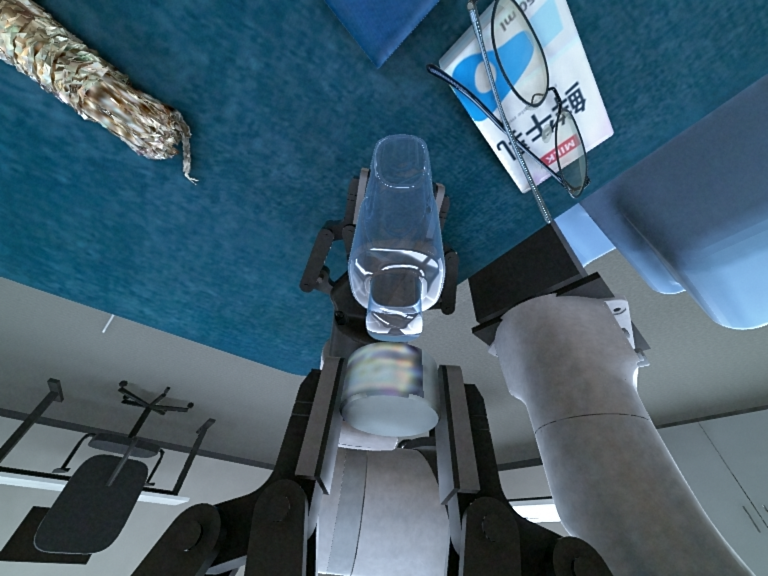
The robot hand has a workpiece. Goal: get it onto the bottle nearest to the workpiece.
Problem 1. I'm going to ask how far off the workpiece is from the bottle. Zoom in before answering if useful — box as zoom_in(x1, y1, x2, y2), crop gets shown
zoom_in(310, 190, 550, 430)
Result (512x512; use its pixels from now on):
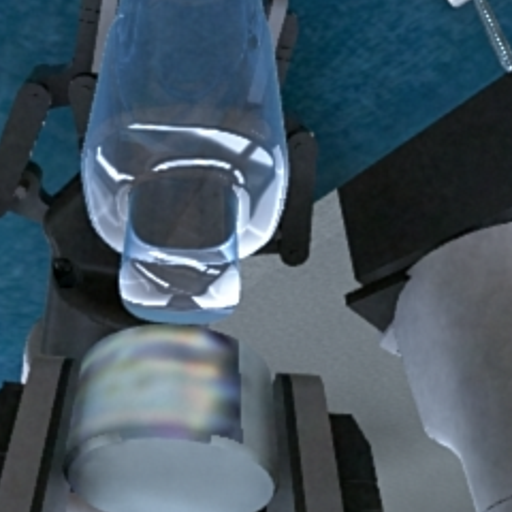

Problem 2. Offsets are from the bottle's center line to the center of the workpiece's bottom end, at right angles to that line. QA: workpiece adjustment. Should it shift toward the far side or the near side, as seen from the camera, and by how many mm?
Far side, 7 mm

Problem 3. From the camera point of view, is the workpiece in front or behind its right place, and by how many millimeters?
In front, 7 mm

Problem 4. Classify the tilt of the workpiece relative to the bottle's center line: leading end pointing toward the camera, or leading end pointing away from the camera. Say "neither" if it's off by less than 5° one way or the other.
neither

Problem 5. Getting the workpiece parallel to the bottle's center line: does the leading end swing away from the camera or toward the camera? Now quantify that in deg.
toward, 3°
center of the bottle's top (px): (179, 290)
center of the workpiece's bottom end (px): (175, 382)
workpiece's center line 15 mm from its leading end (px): (171, 467)
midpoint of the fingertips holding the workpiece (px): (172, 423)
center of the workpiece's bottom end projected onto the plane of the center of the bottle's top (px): (180, 271)
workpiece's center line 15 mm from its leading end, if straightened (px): (171, 469)
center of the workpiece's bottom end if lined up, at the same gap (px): (174, 399)
